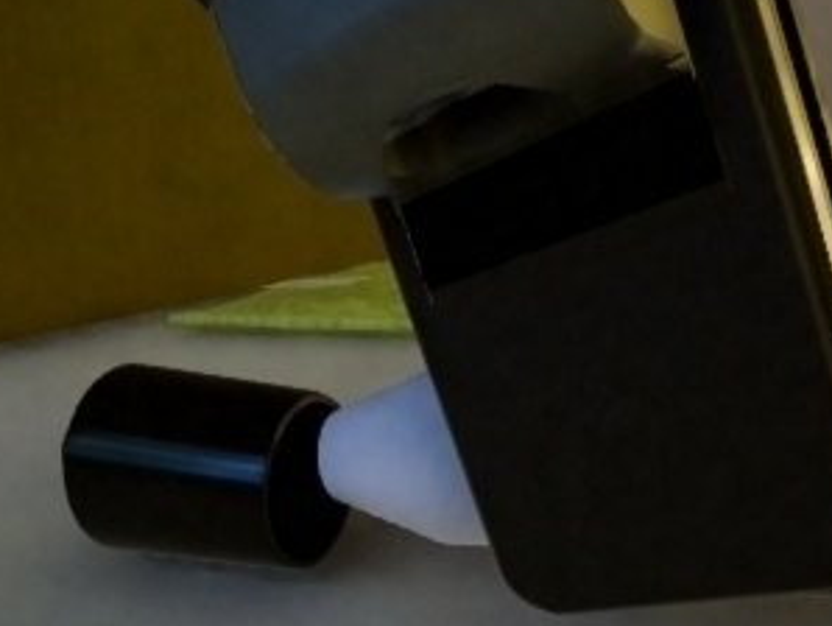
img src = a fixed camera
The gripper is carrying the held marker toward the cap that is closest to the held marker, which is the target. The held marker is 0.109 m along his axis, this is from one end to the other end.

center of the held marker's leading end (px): (343, 455)
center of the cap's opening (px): (312, 482)
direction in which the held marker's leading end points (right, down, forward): [-0.79, 0.00, 0.62]
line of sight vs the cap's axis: 59°
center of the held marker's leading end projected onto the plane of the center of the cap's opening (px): (307, 451)

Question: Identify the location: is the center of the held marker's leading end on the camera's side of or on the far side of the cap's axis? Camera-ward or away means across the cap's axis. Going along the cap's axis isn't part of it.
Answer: camera's side

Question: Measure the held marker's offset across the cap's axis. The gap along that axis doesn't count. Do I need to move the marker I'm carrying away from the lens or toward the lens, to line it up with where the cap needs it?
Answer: I need to move it away from the lens.

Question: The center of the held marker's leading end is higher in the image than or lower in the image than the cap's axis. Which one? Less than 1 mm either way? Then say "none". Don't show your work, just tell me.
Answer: higher

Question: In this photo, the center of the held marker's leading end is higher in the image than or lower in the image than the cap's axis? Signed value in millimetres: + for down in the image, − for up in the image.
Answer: -2.7

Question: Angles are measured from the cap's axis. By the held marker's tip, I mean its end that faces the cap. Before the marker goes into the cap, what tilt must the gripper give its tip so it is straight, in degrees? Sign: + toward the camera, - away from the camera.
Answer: +3°

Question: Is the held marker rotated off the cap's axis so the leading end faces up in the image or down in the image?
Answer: down
